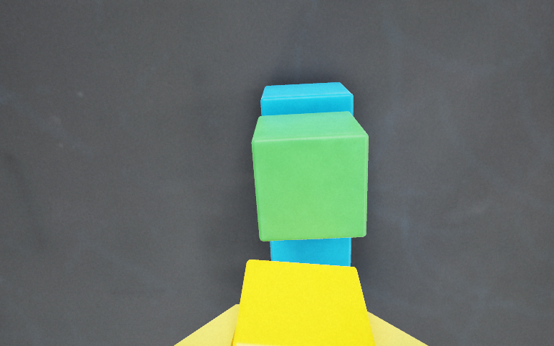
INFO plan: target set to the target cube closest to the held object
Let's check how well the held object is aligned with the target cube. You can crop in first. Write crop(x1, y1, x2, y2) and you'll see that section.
crop(240, 146, 440, 346)
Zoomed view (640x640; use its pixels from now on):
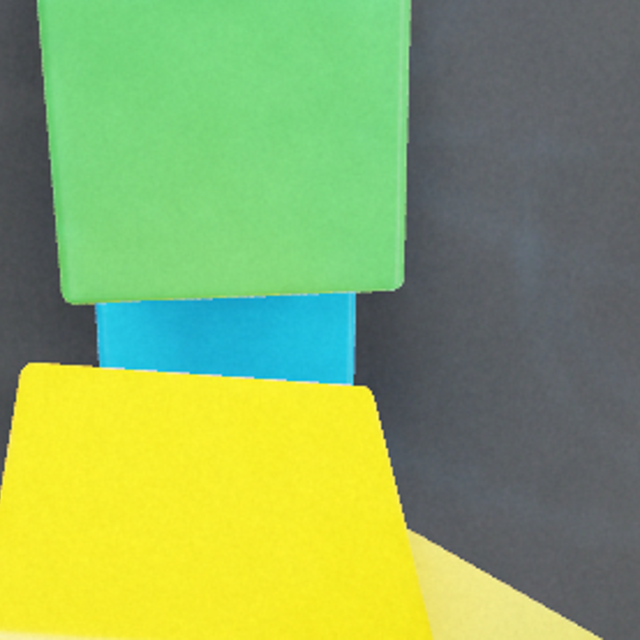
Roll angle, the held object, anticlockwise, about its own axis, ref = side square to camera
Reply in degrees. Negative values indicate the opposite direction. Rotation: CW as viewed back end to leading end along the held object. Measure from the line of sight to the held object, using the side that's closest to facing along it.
-6
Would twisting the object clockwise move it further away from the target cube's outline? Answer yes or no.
Yes
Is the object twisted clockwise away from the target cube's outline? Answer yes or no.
Yes
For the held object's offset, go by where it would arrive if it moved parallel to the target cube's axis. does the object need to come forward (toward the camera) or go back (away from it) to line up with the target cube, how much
back, 0.9 mm
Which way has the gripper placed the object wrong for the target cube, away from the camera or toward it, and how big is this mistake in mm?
Toward the camera, 0.9 mm.
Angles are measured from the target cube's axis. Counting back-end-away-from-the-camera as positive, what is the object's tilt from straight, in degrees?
3 degrees
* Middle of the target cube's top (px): (226, 314)
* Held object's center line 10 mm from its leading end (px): (185, 591)
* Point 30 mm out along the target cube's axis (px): (247, 483)
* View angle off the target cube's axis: 31°
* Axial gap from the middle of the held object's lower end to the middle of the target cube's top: 33.6 mm
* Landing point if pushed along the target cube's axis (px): (173, 312)
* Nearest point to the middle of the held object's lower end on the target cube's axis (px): (250, 508)
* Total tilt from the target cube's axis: 3°
